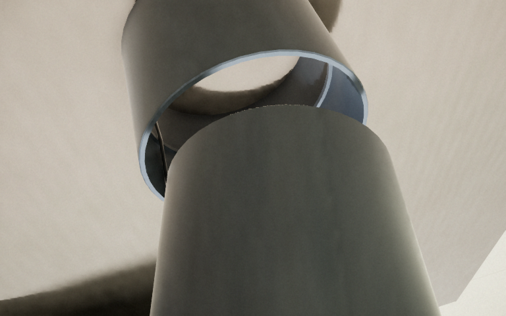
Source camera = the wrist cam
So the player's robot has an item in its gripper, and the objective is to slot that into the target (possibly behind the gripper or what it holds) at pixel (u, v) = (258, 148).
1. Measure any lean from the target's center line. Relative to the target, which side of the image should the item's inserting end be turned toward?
Left
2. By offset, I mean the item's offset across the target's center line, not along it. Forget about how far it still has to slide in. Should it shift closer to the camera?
No
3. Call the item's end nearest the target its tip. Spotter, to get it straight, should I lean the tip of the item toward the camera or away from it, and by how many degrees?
Toward the camera, 7°
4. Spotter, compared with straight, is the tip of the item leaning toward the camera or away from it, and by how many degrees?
Away from the camera, 7°
